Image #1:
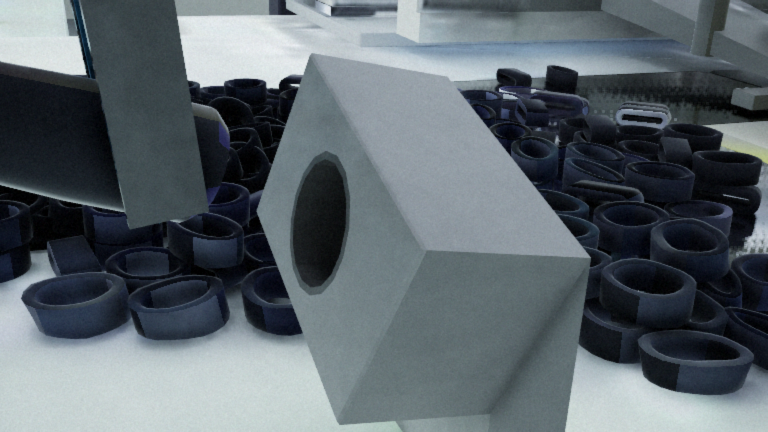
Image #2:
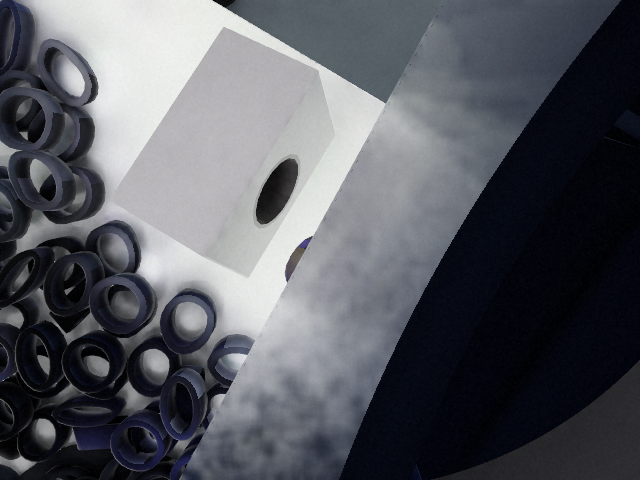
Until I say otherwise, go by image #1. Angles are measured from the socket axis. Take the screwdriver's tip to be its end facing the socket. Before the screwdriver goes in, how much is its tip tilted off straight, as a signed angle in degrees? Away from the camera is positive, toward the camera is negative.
+2°
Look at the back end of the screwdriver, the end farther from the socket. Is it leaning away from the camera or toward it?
Toward it
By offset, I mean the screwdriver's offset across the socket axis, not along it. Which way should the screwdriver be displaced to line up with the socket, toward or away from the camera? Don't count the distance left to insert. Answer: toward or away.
toward
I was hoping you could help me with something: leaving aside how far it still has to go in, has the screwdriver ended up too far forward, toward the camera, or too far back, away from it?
back
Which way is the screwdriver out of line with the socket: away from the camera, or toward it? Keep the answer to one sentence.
It is out of line away from the camera.
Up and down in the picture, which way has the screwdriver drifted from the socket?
Up
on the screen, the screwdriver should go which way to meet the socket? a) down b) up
a
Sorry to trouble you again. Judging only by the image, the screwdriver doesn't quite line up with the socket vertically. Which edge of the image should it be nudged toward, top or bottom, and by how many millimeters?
Bottom, 11.4 mm
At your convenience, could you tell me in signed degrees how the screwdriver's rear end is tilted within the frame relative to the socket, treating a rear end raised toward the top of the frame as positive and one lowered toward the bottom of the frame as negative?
+7°
